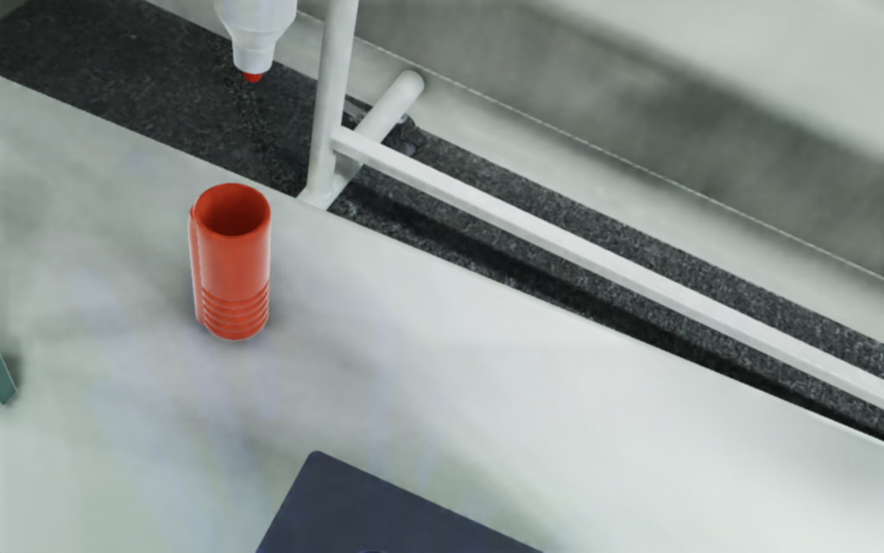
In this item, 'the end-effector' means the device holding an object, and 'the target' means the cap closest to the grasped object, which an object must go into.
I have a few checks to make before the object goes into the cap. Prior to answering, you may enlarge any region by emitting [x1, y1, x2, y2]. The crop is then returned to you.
[20, 0, 400, 380]
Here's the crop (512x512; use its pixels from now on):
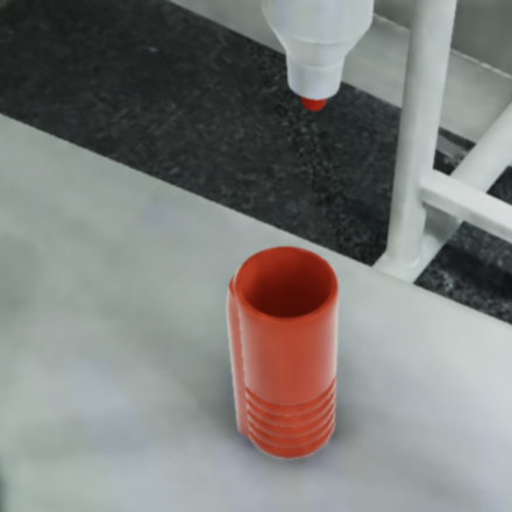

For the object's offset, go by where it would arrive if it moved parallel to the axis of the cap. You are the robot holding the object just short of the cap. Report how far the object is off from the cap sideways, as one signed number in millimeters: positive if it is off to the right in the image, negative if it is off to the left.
+3.7 mm
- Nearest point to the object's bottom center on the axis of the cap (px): (285, 129)

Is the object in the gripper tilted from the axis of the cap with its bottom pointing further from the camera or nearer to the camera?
Nearer

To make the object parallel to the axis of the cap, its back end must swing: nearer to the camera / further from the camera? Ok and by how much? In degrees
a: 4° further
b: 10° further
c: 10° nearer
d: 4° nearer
d

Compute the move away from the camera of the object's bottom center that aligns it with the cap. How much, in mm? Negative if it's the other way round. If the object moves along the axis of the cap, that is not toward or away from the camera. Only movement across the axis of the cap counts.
-4.7

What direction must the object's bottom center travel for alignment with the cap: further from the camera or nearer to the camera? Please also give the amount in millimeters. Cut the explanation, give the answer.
Nearer, 4.7 mm
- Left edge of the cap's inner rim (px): (239, 282)

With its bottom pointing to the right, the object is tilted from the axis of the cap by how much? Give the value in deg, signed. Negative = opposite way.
-1
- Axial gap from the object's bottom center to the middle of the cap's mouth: 34.0 mm
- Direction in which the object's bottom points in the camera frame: [-0.21, 0.64, 0.74]
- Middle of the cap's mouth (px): (286, 283)
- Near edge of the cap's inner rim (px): (285, 318)
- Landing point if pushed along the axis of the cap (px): (309, 262)
